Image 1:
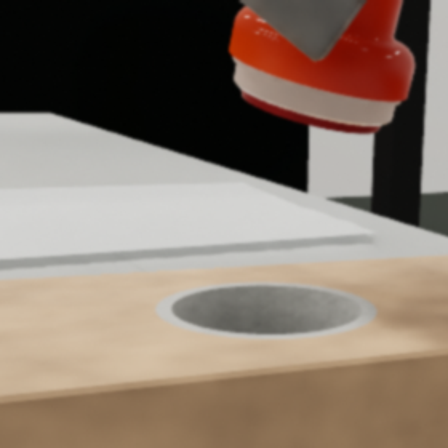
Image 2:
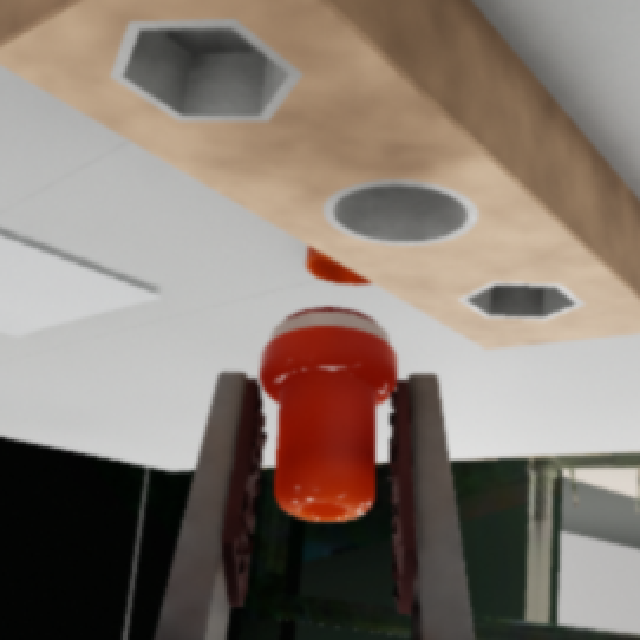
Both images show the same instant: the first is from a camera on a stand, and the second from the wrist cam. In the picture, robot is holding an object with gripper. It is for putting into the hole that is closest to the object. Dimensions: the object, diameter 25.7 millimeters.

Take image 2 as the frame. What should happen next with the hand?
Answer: Swing the object's rear end 3.5° left and 12.7° to the far side, pivoting on its leading end. Shift the object 11.6 mm right and 2.8 mm to the far side. Then guide it straight in.
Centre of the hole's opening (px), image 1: x=268, y=307
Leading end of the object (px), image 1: x=311, y=111
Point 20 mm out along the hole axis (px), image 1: x=269, y=165
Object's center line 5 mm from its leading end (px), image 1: x=318, y=77
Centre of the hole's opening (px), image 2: x=399, y=215
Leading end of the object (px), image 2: x=329, y=334
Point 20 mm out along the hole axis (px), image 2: x=392, y=310
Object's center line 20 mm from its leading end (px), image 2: x=326, y=430
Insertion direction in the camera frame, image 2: [0.11, -0.97, 0.21]
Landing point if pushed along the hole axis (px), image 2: x=341, y=206
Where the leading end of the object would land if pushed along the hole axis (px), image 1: x=307, y=290
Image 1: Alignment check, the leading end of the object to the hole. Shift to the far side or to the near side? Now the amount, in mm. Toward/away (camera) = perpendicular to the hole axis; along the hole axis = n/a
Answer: 10.5 mm to the near side
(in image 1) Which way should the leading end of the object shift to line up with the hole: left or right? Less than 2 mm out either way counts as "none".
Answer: Left
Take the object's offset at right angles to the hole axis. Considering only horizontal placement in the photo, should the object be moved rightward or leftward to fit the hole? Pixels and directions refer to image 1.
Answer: It should be moved leftward.
